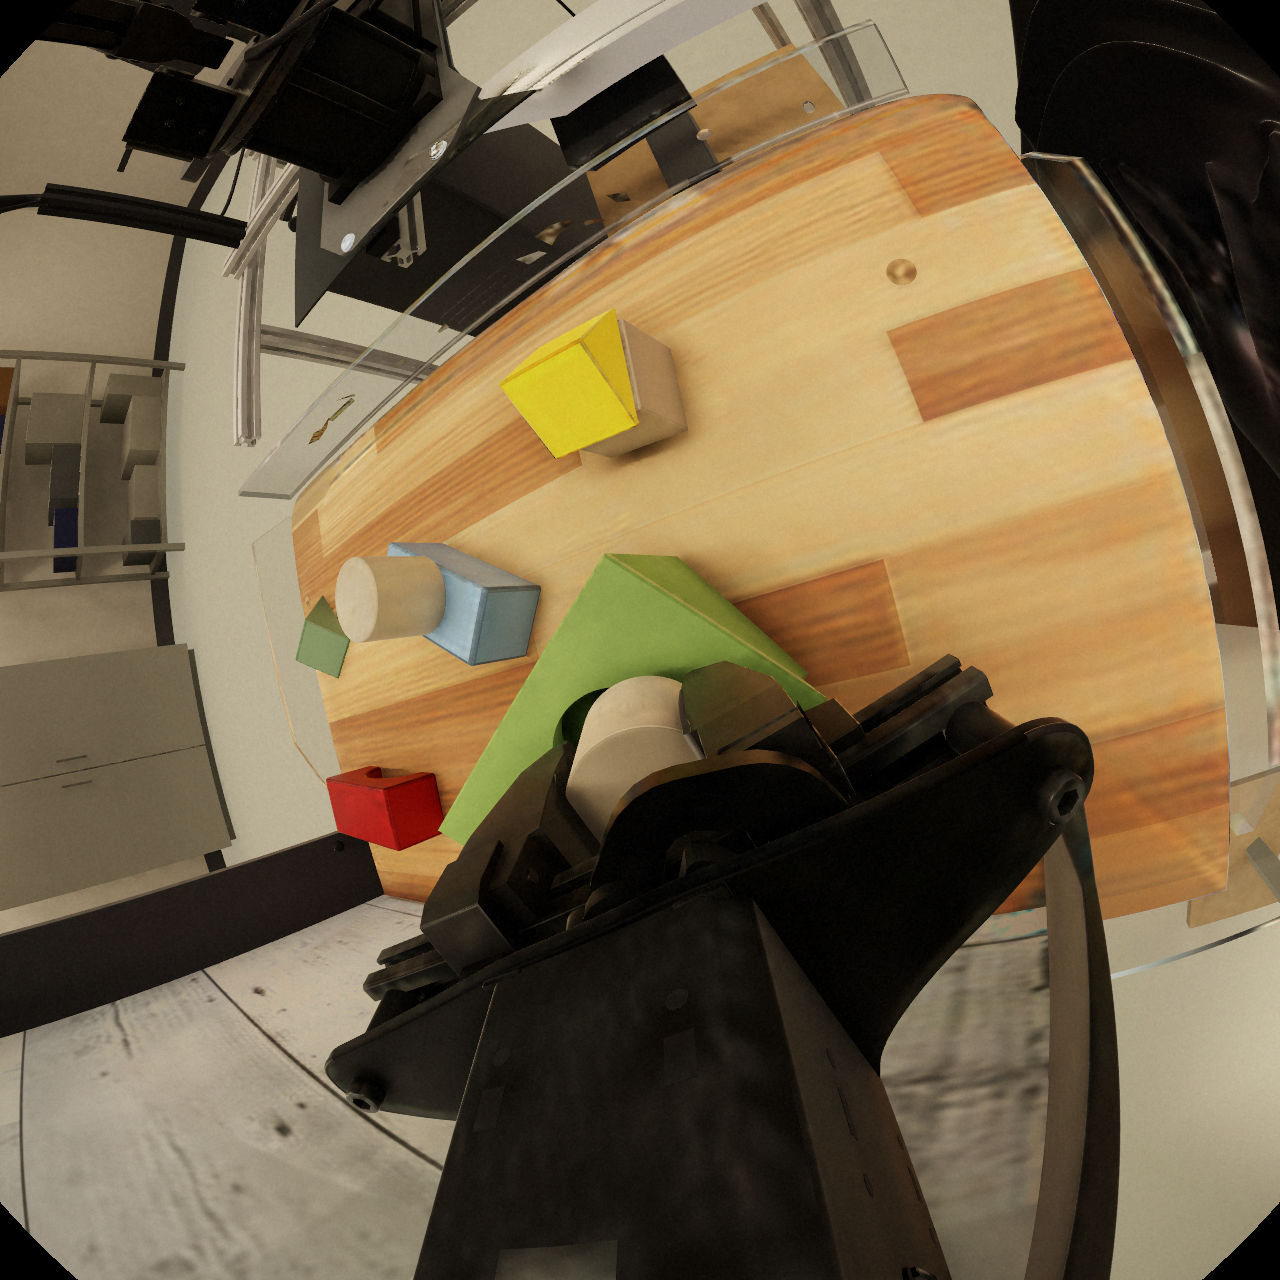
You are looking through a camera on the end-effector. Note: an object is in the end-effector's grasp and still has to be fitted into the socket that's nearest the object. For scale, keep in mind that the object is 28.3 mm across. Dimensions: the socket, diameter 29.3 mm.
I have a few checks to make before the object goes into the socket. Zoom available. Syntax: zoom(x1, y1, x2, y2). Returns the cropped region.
zoom(470, 580, 810, 920)
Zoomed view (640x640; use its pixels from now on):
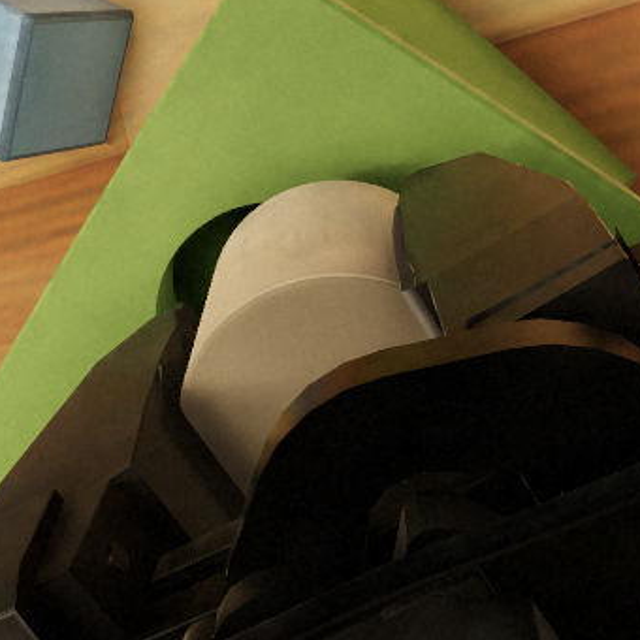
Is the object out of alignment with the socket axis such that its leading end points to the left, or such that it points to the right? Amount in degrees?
right, 1°
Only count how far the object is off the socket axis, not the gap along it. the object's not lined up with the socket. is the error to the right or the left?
to the right
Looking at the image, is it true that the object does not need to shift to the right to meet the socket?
Yes
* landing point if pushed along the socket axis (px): (336, 279)
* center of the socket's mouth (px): (276, 320)
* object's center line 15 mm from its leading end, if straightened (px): (342, 346)
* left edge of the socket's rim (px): (155, 318)
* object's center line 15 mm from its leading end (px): (338, 356)
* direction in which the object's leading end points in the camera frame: [0.01, -0.22, 0.98]
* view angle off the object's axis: 22°
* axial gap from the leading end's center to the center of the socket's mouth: 8 mm
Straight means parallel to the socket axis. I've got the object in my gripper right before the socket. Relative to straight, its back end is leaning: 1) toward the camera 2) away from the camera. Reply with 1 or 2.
2
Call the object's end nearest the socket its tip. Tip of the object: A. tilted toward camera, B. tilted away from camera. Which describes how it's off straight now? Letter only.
A
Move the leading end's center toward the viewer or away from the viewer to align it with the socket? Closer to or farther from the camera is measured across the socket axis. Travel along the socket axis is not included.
away
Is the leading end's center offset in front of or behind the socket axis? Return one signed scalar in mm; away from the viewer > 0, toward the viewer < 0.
-5
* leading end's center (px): (338, 299)
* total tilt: 4°
